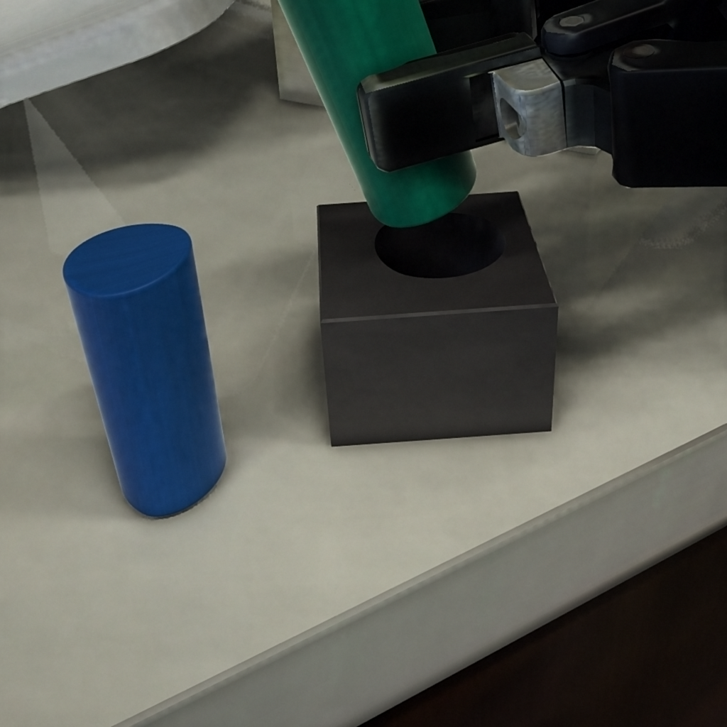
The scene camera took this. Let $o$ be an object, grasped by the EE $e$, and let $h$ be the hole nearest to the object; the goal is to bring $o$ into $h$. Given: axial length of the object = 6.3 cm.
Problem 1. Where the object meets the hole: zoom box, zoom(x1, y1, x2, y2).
zoom(210, 0, 610, 400)
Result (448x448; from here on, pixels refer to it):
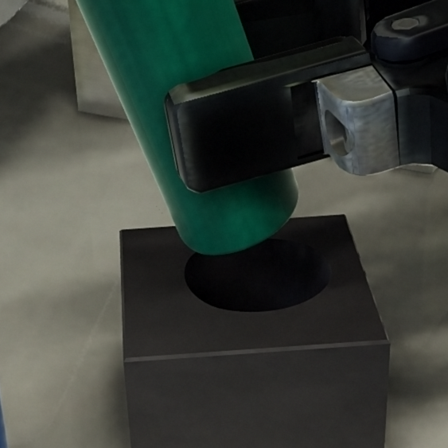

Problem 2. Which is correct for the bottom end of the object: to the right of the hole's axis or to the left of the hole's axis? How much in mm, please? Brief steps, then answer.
Leading end at [237, 211], hole at [256, 272]
Gap along the axis ≈ 15.8 mm
Pushed straight in, it lands at [238, 276]
Its miss has a component of 17.2 px left
Scale that way ≈ 4.54 px/mm
Offset = 17.2 / 4.54 = 3.8 mm
Final answer: Left, 3.8 mm

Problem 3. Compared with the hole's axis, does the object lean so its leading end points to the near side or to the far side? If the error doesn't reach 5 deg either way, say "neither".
Far side

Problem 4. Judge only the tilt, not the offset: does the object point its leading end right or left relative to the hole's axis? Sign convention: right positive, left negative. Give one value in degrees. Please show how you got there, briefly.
Leading end at [237, 211]
30 mm back along its center line: [191, 95]
If it were straight, that would be at [233, 75]
The difference has a component of 42.8 px left
At about 5.05 px/mm, that's 42.8 / 5.05 = 8.5 mm
Its top leans asin(8.5 / 30) = 16° that way, so its leading end points right
Final answer: 16

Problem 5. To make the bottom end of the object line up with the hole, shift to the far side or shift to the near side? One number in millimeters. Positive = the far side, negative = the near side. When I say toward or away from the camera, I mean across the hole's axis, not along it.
1.5

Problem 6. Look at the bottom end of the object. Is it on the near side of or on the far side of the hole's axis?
Near side
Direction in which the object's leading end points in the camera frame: [0.34, 0.66, 0.68]
